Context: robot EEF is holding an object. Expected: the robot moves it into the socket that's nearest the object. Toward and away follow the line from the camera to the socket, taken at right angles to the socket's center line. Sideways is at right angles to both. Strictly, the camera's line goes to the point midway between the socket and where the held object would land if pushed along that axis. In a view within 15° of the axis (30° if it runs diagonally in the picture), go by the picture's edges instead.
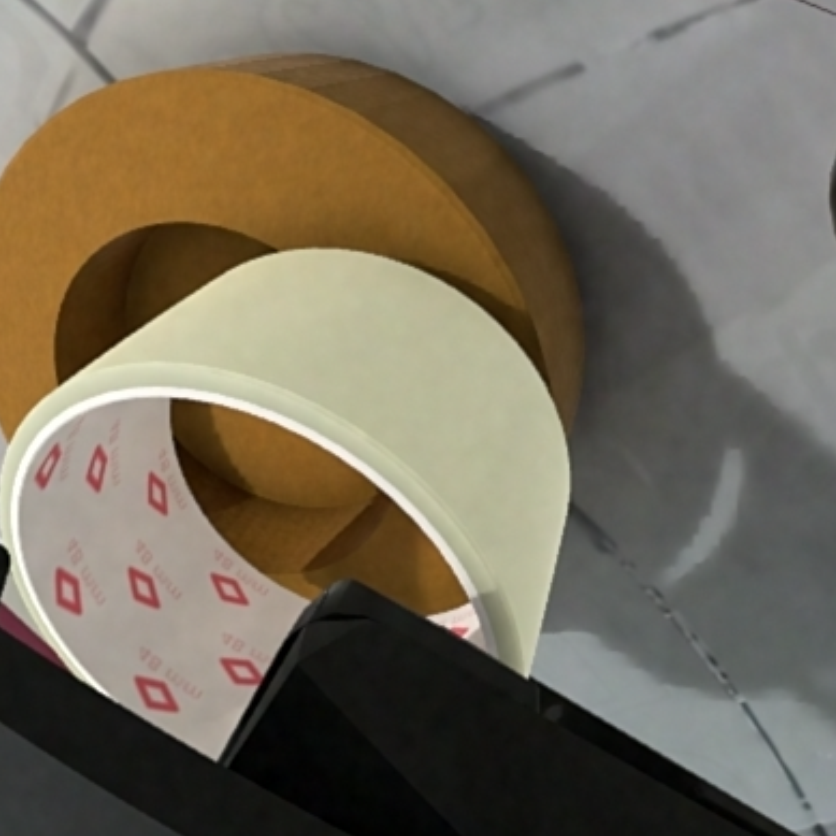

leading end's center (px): [343, 466]
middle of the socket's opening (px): [208, 417]
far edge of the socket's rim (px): [136, 515]
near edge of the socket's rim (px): [319, 280]
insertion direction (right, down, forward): [0.36, -0.65, 0.67]
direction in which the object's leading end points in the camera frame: [0.32, -0.64, 0.70]
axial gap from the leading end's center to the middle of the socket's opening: 8 mm
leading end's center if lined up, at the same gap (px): [190, 434]
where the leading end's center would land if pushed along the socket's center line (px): [358, 446]

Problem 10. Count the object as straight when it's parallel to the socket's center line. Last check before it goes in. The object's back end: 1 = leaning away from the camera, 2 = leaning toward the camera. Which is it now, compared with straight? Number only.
2

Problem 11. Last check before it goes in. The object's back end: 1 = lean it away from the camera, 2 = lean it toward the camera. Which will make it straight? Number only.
1

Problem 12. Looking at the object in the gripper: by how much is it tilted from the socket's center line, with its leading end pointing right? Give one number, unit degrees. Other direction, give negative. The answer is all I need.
-1
